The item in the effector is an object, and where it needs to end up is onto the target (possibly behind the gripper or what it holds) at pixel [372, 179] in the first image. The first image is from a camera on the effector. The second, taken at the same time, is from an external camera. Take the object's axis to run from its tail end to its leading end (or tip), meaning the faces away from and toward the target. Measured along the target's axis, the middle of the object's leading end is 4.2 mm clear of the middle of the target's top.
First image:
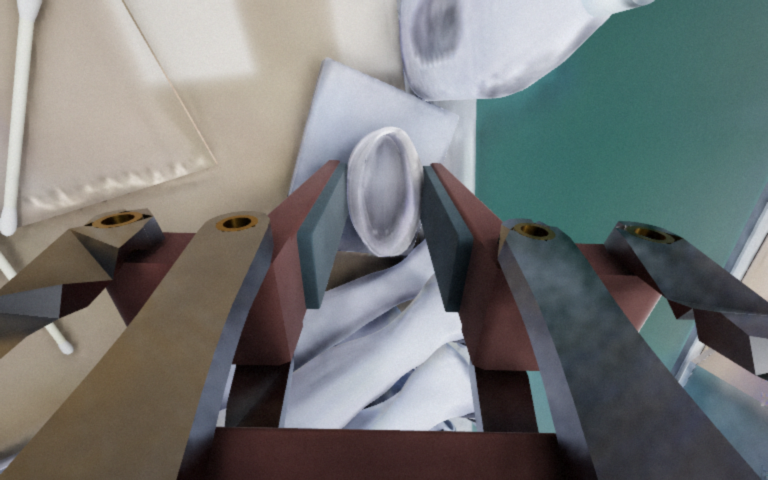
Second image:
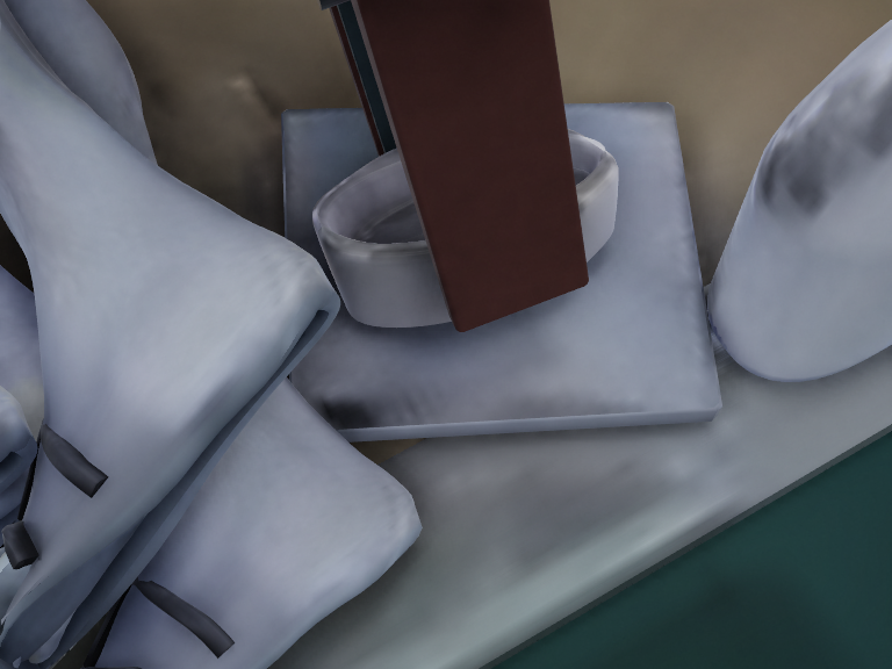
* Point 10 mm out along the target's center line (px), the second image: (484, 217)
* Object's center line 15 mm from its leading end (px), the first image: (386, 197)
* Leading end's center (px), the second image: (474, 249)
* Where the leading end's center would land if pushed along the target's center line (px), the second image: (475, 261)
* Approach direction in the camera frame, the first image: [-0.37, -0.39, 0.84]
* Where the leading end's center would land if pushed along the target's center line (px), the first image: (376, 184)
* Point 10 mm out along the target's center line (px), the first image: (380, 184)
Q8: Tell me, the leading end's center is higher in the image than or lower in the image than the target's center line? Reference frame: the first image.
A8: Lower
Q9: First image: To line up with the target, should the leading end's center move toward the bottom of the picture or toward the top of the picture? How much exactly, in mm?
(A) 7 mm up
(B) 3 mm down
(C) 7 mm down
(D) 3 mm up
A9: D
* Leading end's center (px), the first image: (380, 187)
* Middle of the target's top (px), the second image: (484, 247)
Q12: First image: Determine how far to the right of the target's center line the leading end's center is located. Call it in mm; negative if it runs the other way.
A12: 2
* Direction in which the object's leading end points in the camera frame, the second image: [0.13, 0.58, 0.80]
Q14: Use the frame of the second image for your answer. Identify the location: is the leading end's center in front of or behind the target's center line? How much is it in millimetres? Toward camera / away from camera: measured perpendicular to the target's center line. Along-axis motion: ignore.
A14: In front, 3 mm
